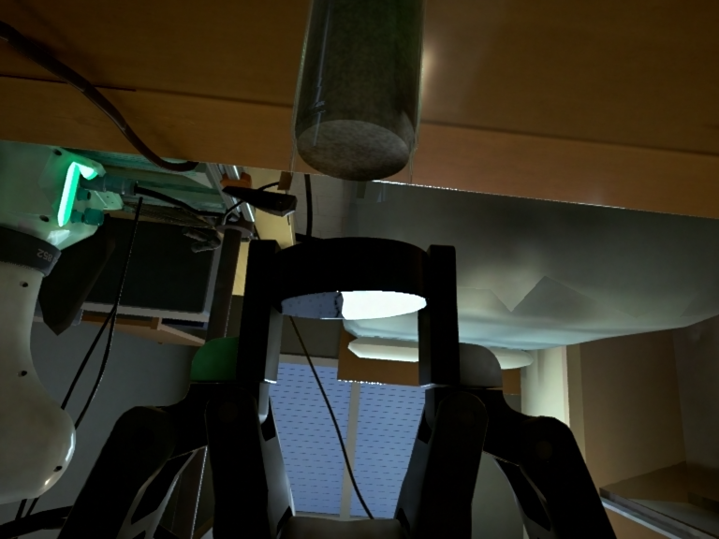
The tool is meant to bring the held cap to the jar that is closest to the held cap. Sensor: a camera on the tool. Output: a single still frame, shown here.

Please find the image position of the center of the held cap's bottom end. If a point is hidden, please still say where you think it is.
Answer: (349, 262)

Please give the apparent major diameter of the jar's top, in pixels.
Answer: 113

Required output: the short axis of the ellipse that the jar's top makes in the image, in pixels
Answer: 61

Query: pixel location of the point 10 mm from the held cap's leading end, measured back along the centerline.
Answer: (350, 296)

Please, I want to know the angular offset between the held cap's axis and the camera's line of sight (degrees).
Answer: 74

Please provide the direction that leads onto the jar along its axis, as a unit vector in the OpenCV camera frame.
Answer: [0.09, -0.96, 0.27]

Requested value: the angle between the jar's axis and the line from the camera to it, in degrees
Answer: 59

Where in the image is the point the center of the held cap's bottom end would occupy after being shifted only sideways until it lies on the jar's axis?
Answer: (341, 268)

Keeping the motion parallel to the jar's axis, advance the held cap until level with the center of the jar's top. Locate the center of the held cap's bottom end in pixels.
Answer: (361, 143)

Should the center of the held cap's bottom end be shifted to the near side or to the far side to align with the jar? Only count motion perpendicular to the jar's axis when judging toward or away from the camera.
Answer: Far side

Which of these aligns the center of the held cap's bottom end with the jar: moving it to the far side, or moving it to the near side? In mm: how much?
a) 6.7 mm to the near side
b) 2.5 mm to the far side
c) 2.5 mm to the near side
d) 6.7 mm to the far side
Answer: d

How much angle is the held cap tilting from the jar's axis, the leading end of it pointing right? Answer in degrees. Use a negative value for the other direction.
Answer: -7

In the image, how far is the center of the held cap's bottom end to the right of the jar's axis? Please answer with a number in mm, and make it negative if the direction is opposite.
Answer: 2.4

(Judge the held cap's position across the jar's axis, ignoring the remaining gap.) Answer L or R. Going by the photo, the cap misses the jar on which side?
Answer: R
